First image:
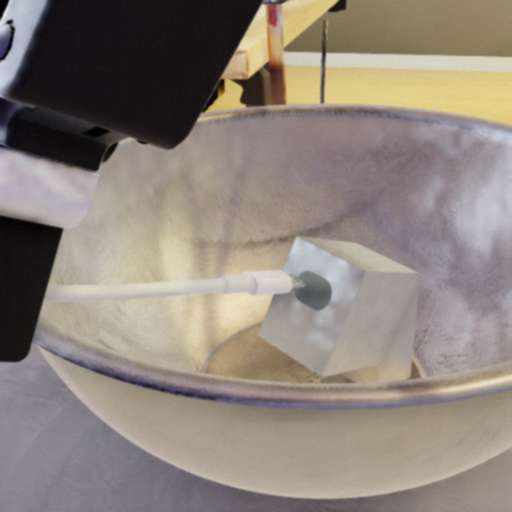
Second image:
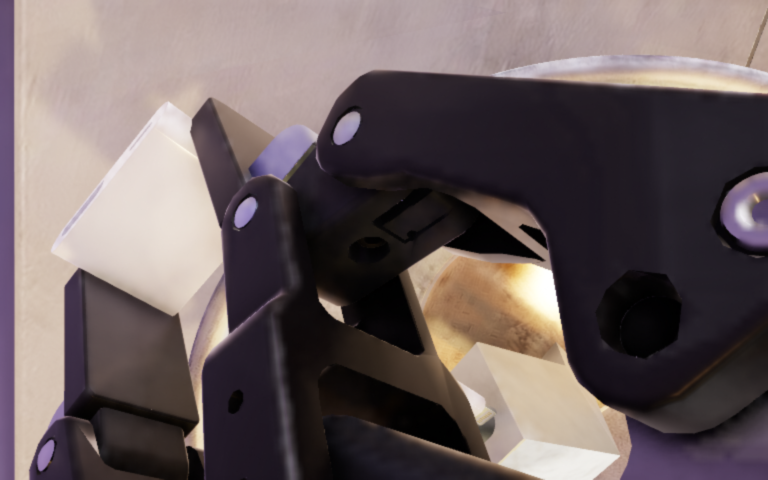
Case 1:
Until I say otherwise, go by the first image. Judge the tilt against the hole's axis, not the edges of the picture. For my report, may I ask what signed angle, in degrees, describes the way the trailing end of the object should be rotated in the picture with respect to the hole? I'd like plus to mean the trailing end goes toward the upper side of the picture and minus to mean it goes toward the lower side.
+2°
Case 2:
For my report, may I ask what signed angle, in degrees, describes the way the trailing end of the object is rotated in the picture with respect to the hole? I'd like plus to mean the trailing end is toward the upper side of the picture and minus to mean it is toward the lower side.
-2°
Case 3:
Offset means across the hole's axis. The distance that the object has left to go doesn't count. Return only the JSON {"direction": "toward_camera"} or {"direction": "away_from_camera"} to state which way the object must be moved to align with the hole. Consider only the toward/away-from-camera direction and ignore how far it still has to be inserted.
{"direction": "toward_camera"}
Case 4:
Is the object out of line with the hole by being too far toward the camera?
No
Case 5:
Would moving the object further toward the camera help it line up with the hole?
Yes
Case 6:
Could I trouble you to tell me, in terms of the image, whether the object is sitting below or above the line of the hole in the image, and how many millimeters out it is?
Above, 2.9 mm
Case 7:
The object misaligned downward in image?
No
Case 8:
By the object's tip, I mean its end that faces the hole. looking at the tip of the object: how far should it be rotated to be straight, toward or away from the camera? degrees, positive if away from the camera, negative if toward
+15°
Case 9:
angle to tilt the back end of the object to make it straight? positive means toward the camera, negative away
+15°
